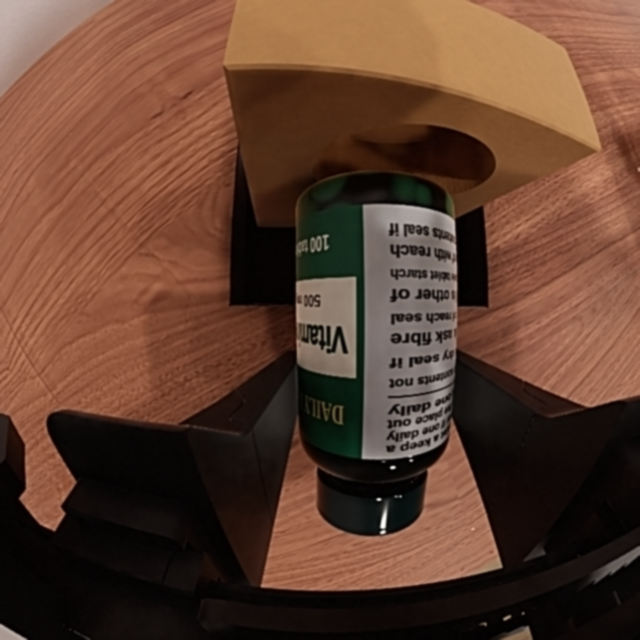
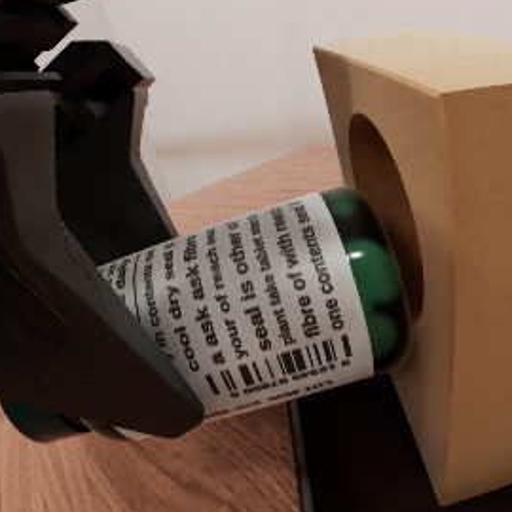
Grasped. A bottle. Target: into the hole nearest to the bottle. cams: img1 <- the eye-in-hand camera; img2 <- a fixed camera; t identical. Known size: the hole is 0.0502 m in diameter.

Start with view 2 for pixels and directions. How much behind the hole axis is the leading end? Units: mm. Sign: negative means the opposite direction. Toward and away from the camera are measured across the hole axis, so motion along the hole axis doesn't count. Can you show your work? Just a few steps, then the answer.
View 2: leading end at (383, 272), hole at (382, 218)
View 1: leading end at (374, 194), hole at (404, 171)
Let g be the gap along the axis, d the offset away from view 2's camera, and s the offset downward in view 2
s ≈ 12.8 mm
In view 2 it looks 3.3 mm out along the axis: 0.98 g + 0.22 d - 0.01 s = 3.3
In view 1 it looks -10.1 mm across the axis (right is positive): -0.99 d + 0.16 s = -10.1
Solving: g = 0.7 mm, d = 12.3 mm
Final answer: 12.3
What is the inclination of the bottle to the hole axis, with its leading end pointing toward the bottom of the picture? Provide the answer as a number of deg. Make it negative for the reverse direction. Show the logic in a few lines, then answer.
Leading end at (383, 272)
50 mm back along its center line: (200, 328)
If it were straight, that would be at (199, 323)
The difference has a component of 5.3 px toward the bottom of the picture
At about 3.78 px/mm, that's 5.3 / 3.78 = 1.4 mm
Its tail end leans asin(1.4 / 50) = 2° that way, so its leading end points toward the top of the picture
Final answer: -2
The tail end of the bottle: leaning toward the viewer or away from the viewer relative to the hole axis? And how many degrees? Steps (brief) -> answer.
If it were straight, the bottle would be seen about 79° from end-on
It's seen about 80° from end-on
Its tail end leans 80 - 79 = 1° away from the viewer, so its leading end points toward the viewer
Final answer: Away, 1°
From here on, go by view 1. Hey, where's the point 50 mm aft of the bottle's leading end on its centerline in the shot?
(376, 352)
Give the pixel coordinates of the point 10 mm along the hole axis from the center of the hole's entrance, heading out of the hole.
(406, 205)
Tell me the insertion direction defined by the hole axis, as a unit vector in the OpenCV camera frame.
[0.00, -1.00, -0.03]
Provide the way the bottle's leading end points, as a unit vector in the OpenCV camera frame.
[-0.01, -1.00, -0.06]
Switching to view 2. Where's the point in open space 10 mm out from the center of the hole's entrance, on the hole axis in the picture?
(341, 229)
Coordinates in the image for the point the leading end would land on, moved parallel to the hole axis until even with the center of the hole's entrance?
(386, 272)
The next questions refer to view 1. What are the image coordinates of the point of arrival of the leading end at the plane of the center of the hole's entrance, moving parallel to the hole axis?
(374, 191)
